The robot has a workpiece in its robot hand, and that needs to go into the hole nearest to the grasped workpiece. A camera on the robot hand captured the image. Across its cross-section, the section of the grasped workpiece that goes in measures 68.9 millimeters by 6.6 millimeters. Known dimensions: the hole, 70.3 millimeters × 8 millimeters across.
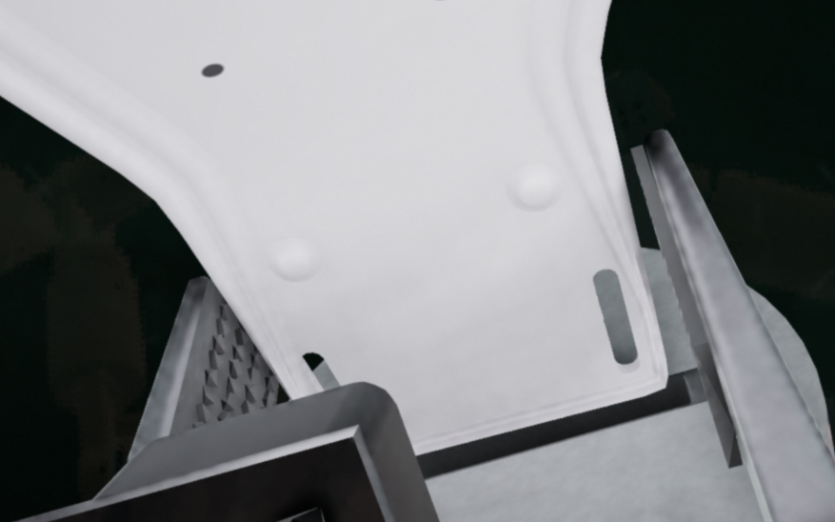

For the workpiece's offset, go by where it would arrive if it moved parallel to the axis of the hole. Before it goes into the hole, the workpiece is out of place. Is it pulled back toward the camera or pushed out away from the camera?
Pushed out
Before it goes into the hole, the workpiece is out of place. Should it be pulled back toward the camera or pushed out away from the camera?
Pulled back
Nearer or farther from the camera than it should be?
farther
